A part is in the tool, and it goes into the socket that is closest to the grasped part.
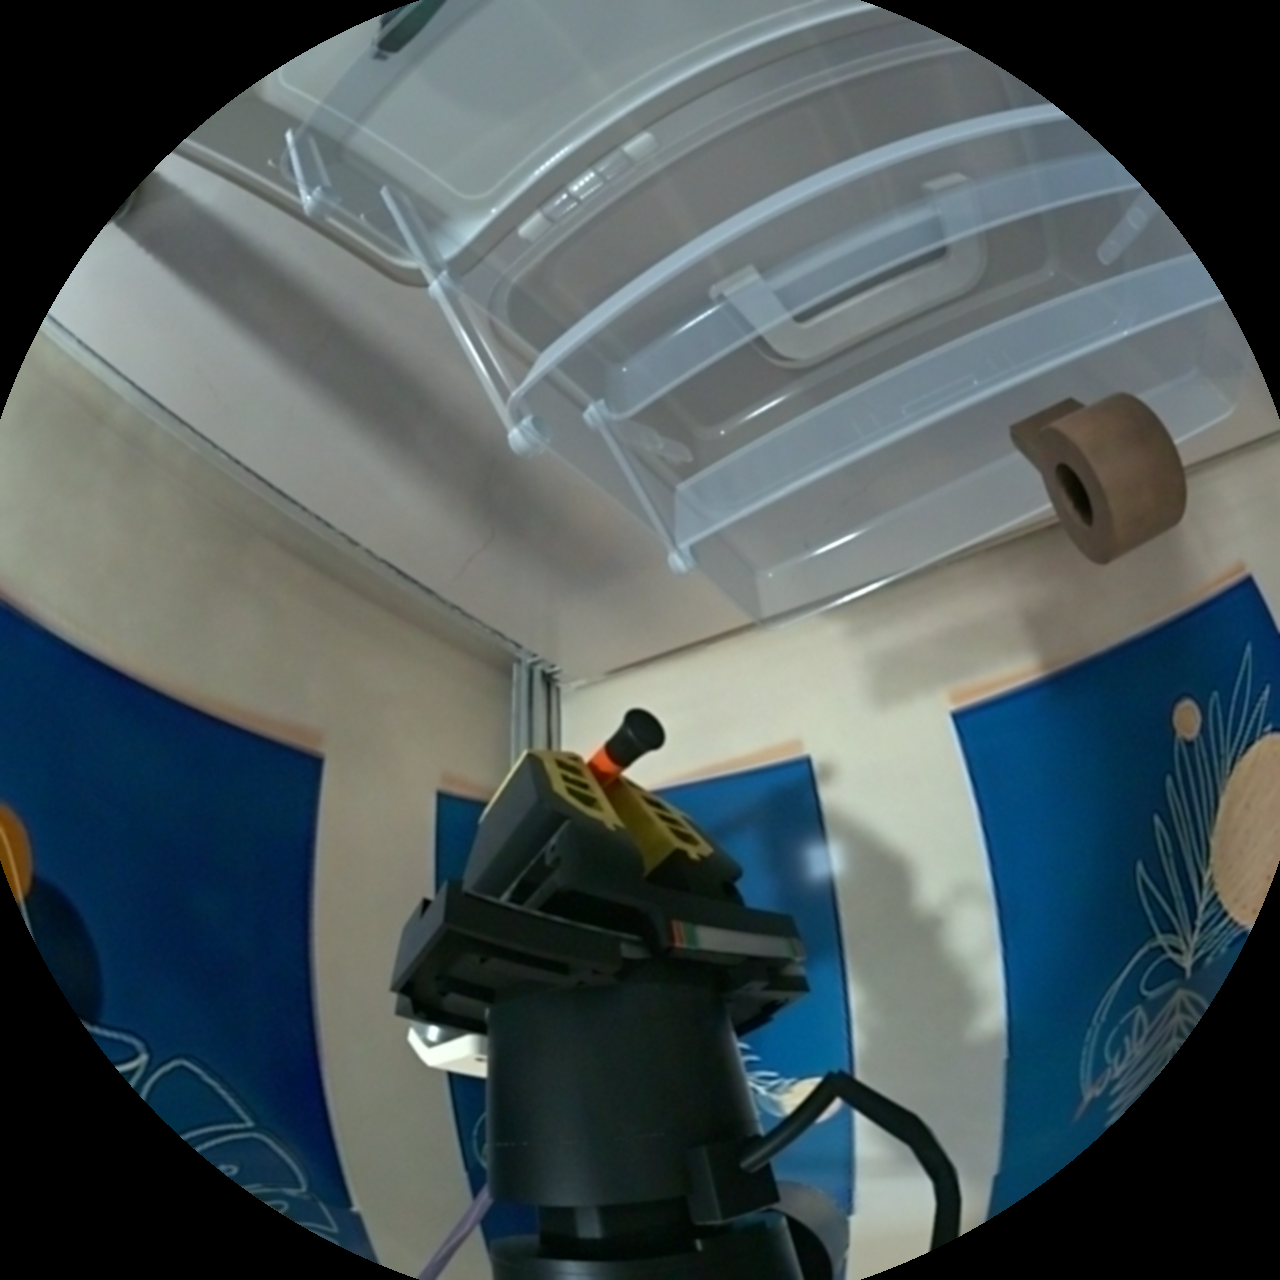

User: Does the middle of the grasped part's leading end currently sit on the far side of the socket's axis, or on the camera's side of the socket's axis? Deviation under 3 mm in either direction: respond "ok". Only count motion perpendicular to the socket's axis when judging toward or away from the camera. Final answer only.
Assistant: camera's side
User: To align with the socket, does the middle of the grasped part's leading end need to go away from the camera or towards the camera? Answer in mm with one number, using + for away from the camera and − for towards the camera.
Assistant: 11.7
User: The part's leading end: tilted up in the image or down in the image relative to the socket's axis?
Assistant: up
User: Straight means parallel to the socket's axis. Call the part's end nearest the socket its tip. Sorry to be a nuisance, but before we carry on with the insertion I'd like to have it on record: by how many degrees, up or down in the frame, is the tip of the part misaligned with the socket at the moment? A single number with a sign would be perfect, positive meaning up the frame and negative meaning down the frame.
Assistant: +19°
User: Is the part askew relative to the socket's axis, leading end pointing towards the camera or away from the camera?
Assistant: towards
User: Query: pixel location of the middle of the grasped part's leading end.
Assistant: (647, 726)
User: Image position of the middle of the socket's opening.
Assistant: (1073, 496)
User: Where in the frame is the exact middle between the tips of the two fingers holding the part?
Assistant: (587, 768)
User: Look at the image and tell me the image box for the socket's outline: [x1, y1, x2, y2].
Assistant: [1055, 462, 1093, 530]
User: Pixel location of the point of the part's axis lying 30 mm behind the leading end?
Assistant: (599, 771)
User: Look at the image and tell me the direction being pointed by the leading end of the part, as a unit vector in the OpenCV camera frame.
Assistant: [0.57, -0.65, -0.50]
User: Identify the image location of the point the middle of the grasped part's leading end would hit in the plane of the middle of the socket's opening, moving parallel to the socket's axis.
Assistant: (1106, 529)
